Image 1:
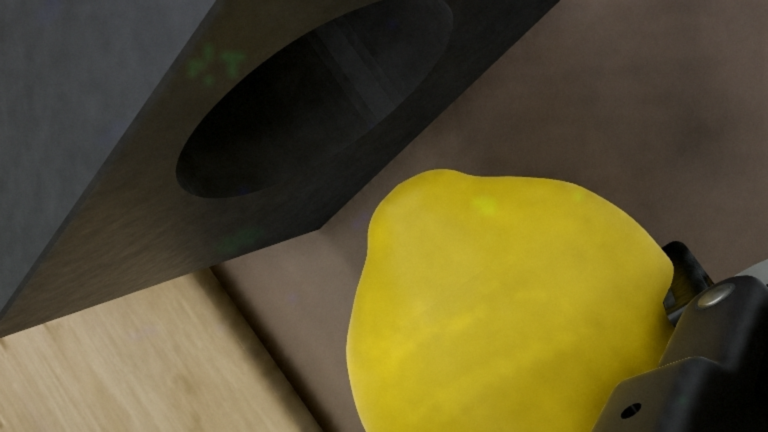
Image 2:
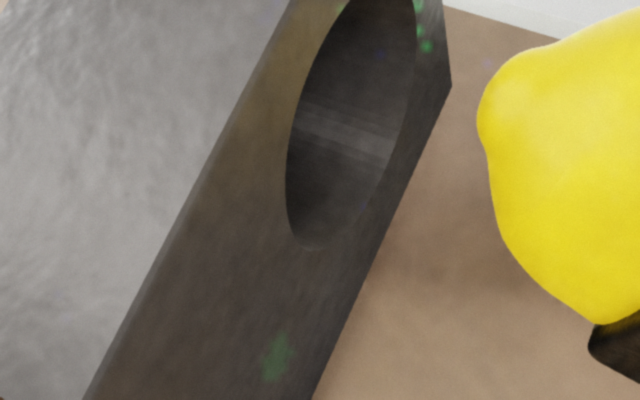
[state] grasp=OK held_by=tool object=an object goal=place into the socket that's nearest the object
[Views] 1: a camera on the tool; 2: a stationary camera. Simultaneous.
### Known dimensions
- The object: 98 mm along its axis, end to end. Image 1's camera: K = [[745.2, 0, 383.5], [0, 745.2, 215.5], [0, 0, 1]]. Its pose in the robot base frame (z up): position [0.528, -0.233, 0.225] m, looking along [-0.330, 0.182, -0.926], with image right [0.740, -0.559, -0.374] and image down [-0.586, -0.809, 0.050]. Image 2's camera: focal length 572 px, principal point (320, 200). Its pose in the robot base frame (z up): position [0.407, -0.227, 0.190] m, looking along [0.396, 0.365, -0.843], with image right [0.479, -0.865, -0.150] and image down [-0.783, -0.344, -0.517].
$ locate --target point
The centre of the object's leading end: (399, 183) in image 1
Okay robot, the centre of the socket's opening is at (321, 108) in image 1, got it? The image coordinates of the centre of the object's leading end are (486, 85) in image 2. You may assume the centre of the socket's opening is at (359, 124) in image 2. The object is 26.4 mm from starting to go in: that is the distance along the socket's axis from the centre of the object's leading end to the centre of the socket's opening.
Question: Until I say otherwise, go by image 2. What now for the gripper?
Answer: Tilt the object's rear end 11° up in the image and 8° toward the camera, pivoting on its leading end. Shift the object 16.2 mm down in the image and 6.3 mm away from the camera. Then slide it straight in.
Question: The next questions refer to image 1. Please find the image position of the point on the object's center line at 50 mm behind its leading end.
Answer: (553, 406)
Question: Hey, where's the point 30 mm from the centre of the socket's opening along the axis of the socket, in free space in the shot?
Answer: (402, 224)
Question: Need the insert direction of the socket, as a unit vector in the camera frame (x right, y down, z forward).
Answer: [-0.56, -0.81, 0.18]
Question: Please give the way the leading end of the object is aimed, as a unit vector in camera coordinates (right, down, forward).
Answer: [-0.57, -0.82, -0.06]
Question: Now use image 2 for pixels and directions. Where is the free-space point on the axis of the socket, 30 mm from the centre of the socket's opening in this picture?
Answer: (481, 165)
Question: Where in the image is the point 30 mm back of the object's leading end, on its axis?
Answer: (624, 157)
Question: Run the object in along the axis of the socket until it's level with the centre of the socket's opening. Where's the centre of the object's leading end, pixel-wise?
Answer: (371, 52)
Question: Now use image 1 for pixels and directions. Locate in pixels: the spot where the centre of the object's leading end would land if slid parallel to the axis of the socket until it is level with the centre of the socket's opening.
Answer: (319, 71)
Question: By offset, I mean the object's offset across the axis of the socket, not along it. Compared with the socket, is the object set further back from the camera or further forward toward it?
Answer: Further forward
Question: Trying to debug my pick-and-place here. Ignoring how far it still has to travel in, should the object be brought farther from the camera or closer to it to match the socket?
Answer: Farther
